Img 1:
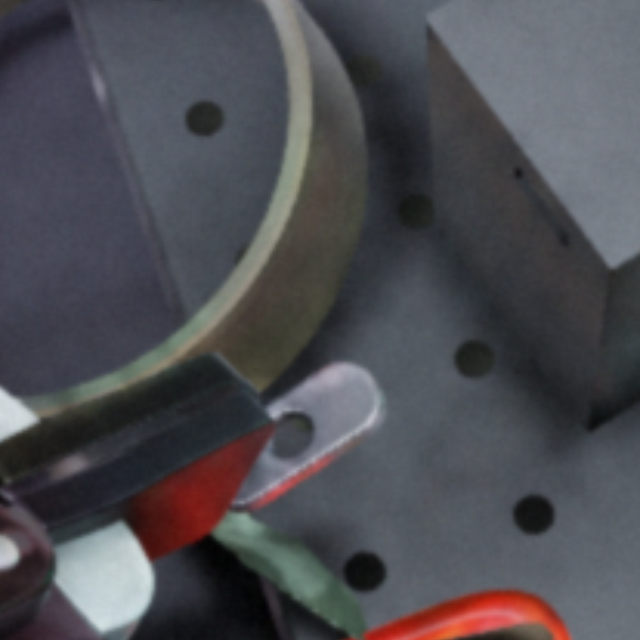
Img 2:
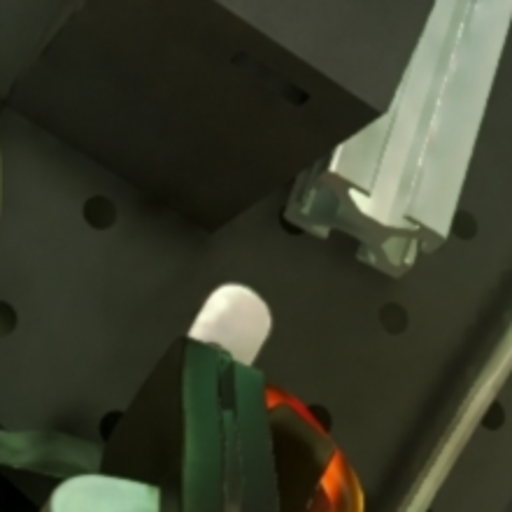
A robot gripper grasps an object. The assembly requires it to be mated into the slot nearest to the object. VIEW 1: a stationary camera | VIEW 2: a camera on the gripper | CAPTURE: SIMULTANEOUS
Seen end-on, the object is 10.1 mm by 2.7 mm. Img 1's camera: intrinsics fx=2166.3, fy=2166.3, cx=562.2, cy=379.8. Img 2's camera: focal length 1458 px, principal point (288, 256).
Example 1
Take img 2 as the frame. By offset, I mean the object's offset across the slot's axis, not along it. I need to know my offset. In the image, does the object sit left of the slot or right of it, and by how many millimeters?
Right of it, 9.8 mm

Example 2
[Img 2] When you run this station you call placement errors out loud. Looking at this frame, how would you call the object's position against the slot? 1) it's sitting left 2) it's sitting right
2

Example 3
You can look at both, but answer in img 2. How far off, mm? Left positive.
-9.8 mm

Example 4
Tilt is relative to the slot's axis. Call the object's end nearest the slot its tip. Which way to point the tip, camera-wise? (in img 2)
Away from the camera.

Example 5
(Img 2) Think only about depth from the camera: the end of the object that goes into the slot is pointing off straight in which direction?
Toward the camera

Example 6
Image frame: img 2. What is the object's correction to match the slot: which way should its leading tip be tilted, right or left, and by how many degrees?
Left, 5 degrees
